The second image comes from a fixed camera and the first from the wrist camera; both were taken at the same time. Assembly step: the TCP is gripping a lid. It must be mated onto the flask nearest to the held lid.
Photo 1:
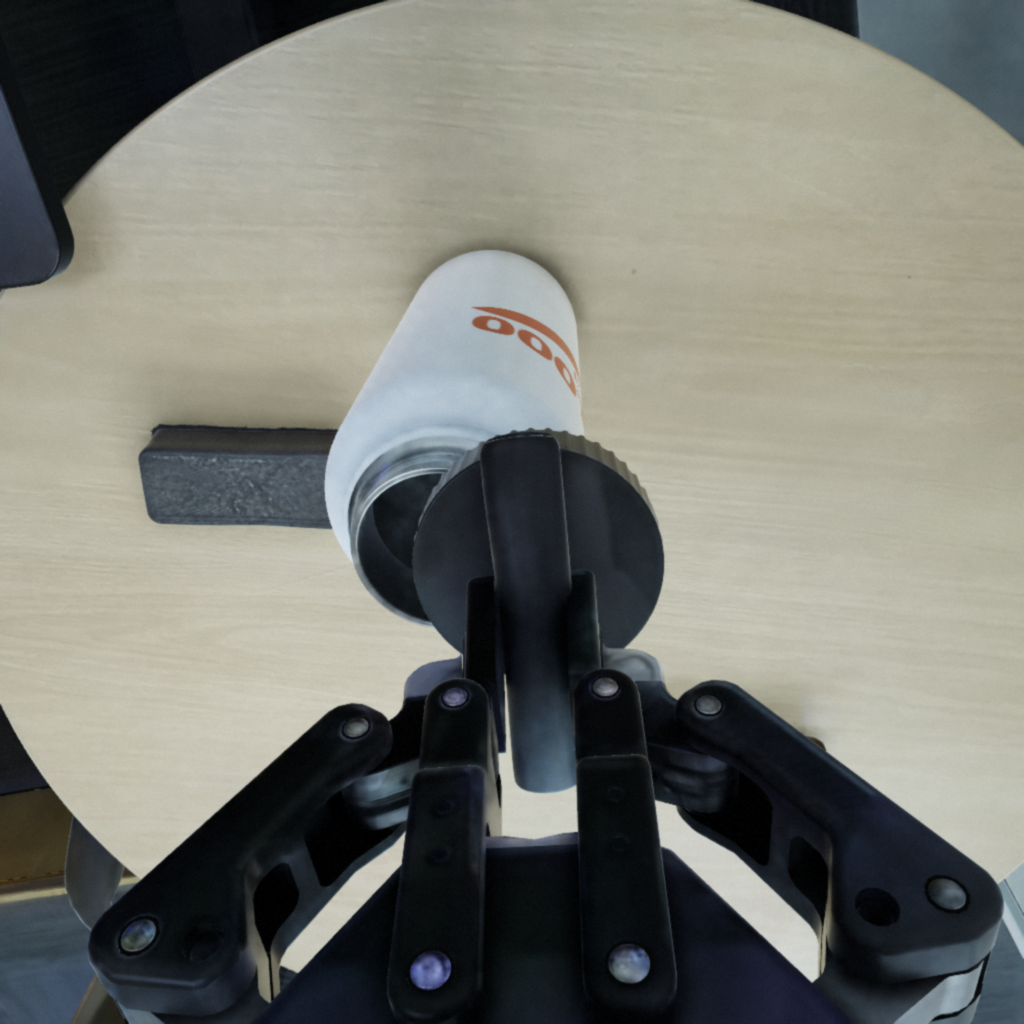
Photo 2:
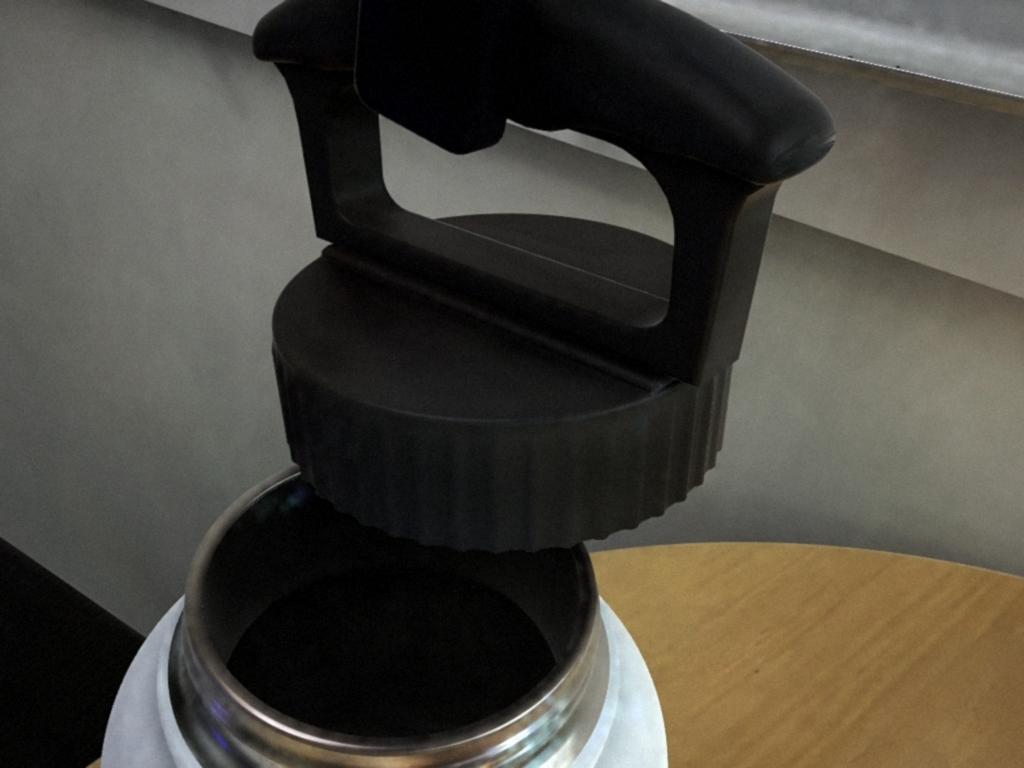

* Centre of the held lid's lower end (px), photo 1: [538, 541]
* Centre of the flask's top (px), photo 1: [443, 552]
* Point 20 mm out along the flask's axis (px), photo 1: [435, 587]
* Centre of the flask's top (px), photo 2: [394, 573]
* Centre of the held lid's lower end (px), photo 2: [505, 413]
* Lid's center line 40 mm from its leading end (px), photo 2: [502, 170]
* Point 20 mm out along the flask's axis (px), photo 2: [396, 467]
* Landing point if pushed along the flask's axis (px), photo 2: [501, 456]
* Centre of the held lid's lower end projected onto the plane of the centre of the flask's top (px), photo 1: [539, 526]

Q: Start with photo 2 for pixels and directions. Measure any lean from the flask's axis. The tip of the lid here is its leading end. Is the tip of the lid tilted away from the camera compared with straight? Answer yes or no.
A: no

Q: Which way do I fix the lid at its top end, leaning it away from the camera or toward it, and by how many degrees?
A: Toward the camera, 6°

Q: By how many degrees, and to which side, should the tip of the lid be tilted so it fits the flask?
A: 5° to the left

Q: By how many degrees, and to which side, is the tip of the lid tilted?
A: 5° to the right

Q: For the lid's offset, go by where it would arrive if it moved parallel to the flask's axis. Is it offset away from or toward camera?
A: Away

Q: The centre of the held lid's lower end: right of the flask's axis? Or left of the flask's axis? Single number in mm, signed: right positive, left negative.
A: 15
